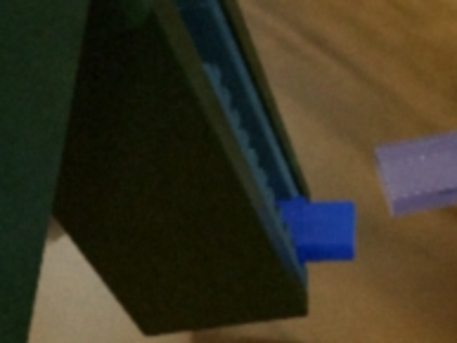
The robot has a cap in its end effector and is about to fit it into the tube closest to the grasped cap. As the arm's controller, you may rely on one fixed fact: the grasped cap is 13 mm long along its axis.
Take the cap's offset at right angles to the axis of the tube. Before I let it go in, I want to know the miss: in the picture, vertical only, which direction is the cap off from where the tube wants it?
Down
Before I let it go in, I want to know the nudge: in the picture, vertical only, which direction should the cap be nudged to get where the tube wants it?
Up
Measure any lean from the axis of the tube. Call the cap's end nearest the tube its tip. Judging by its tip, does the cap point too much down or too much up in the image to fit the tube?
down
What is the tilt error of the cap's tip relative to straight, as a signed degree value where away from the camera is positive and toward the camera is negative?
-10°
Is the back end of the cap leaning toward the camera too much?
No
